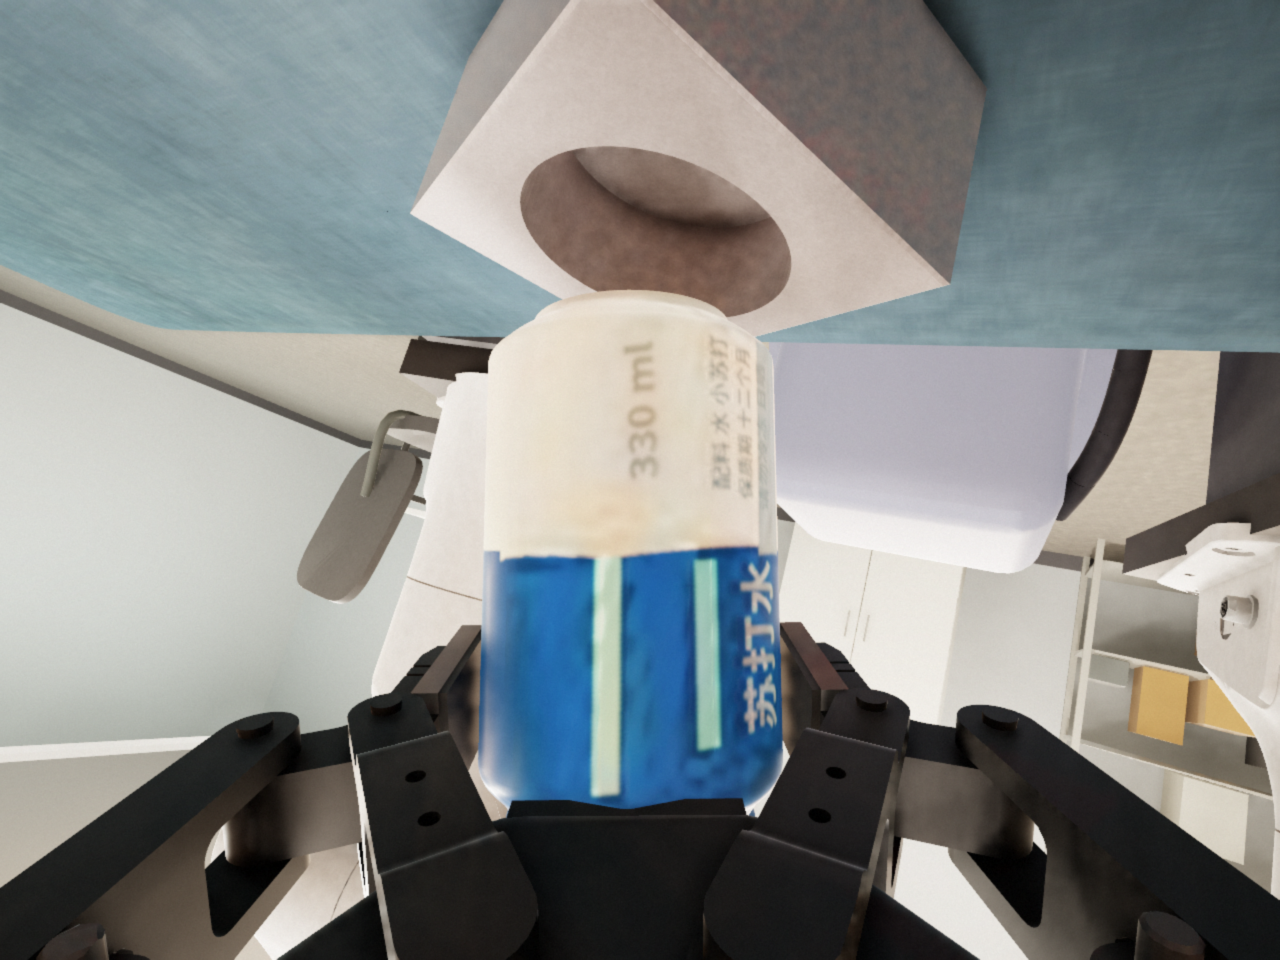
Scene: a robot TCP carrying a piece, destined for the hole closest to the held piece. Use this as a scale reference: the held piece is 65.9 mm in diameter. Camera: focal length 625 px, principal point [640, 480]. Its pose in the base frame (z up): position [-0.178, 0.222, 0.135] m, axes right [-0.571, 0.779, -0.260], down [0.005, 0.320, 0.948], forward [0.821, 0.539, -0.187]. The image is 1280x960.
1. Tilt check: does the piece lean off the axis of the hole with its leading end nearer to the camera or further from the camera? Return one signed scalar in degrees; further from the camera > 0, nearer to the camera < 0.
-3

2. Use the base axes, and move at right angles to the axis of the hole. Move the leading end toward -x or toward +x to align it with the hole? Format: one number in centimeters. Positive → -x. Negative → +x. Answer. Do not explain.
0.04

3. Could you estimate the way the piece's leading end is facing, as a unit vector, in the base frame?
[0.08, -0.26, -0.96]

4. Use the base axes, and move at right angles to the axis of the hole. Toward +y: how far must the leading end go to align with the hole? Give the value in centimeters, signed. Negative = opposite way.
-0.04

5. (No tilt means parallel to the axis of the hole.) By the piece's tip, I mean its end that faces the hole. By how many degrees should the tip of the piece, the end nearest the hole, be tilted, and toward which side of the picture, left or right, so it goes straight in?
16° to the right

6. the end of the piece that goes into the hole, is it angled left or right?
left

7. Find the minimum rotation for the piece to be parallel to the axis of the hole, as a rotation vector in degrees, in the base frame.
[15, 5, 0]

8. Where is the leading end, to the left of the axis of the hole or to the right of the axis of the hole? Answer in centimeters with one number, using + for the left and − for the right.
-0.02

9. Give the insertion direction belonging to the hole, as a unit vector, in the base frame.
[0.00, 0.00, -1.00]

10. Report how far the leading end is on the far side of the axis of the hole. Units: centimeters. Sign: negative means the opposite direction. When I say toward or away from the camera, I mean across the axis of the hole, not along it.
0.05
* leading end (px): [631, 329]
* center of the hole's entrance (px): [653, 249]
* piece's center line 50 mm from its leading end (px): [631, 539]
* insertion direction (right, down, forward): [0.26, -0.95, 0.19]
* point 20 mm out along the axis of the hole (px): [632, 322]
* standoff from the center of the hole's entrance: 2.14 cm
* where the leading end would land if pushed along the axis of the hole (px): [654, 250]
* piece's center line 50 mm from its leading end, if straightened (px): [572, 530]
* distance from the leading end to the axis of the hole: 0.06 cm
